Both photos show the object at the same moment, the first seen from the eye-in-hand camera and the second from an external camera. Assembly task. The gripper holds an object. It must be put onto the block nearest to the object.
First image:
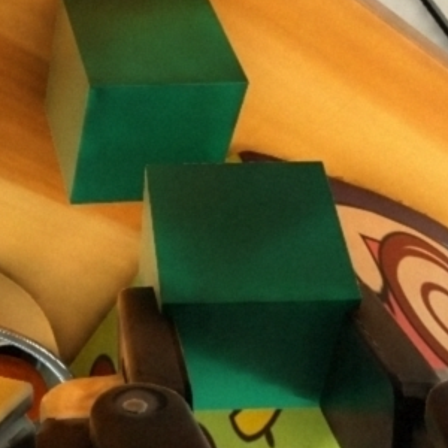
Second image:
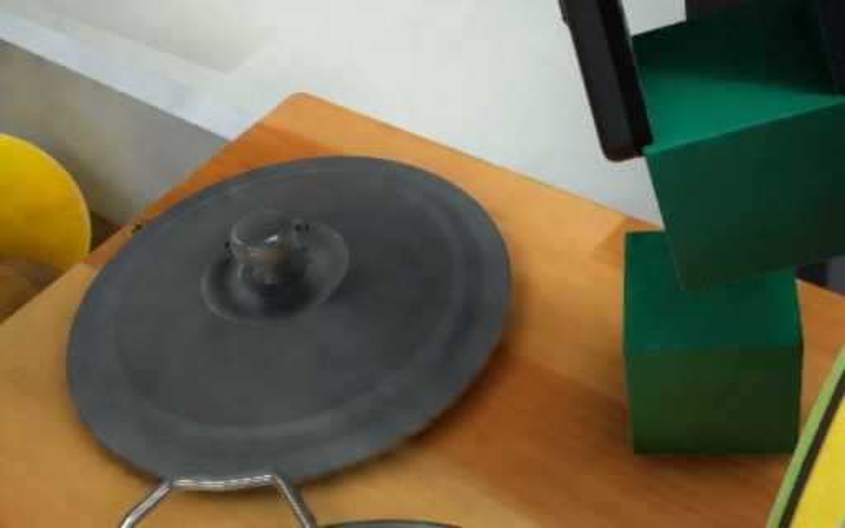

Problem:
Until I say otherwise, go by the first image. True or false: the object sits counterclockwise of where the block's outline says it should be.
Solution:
True.
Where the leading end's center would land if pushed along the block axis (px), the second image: [758, 288]

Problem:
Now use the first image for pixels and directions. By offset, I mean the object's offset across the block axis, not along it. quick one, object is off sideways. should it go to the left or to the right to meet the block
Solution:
to the left

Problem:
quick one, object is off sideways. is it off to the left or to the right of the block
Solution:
to the right
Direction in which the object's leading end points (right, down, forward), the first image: [-0.03, -0.72, 0.70]
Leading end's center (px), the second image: [759, 209]
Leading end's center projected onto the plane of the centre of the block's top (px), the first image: [197, 150]

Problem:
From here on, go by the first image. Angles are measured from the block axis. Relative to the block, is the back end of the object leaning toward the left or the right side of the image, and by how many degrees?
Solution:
Toward the left side, 9 degrees

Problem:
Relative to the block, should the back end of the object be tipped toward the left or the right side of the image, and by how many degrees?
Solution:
Toward the right side, 9 degrees

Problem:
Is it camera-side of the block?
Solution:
No.

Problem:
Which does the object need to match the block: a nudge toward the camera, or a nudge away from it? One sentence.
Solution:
It needs a nudge toward the camera.
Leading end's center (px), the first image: [225, 220]
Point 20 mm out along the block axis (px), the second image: [706, 197]
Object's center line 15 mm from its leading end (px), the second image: [745, 139]
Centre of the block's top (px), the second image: [708, 284]
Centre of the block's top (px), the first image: [156, 146]
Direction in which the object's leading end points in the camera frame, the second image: [0.33, 0.68, 0.66]
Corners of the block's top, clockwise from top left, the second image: [623, 230], [790, 223], [805, 346], [621, 350]

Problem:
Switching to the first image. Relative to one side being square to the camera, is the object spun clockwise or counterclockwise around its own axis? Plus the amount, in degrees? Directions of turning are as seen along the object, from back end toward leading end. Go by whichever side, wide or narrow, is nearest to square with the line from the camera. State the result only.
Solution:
13 degrees clockwise

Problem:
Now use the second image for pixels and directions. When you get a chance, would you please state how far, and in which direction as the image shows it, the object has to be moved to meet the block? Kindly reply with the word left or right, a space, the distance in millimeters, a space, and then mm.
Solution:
left 8 mm
